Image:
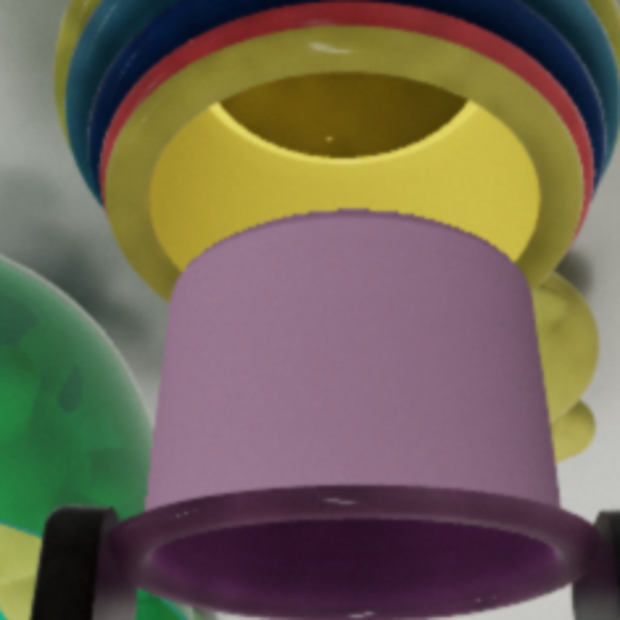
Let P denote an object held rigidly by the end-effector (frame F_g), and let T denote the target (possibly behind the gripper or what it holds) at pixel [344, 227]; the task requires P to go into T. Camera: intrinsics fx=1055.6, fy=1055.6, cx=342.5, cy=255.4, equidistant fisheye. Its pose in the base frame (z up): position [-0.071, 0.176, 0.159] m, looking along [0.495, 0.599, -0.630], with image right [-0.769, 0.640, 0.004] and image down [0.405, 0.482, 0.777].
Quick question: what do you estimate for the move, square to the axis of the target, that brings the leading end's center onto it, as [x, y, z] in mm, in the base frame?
[-2.1, -3.9, 0.0]
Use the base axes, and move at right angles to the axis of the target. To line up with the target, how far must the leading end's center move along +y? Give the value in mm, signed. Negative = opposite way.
-3.9
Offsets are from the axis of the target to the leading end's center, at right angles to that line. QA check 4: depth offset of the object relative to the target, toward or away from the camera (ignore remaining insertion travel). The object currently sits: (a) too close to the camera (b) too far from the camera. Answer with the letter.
b
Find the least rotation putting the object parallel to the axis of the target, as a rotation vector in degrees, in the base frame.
[6, -5, 0]
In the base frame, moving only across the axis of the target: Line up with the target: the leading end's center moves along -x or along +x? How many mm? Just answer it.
-x, 2.1 mm
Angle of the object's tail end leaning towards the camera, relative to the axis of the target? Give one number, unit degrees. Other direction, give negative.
-8
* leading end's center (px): (351, 296)
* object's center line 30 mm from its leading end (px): (353, 512)
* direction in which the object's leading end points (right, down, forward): [0.00, -0.86, 0.51]
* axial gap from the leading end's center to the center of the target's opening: 8.6 mm
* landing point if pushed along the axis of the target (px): (350, 247)
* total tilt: 8°
